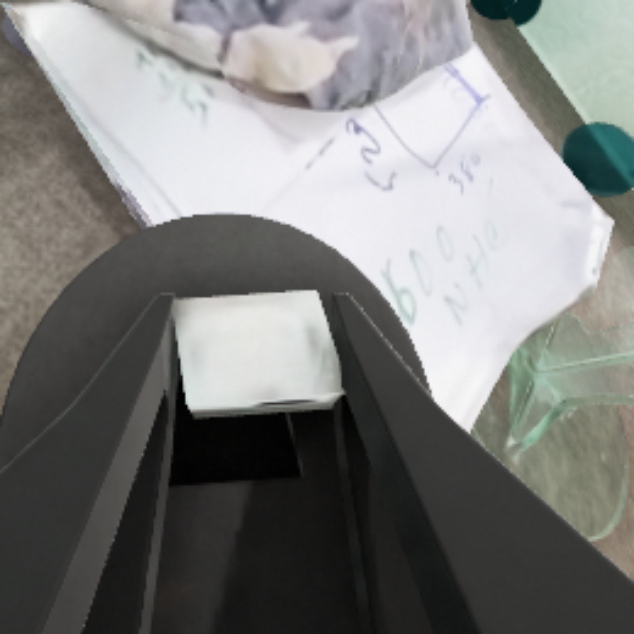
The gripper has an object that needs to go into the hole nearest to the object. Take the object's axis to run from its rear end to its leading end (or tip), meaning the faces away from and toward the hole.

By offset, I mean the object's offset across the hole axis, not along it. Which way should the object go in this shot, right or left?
It should go left.
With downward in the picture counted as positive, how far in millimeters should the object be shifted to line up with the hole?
+9.0 mm
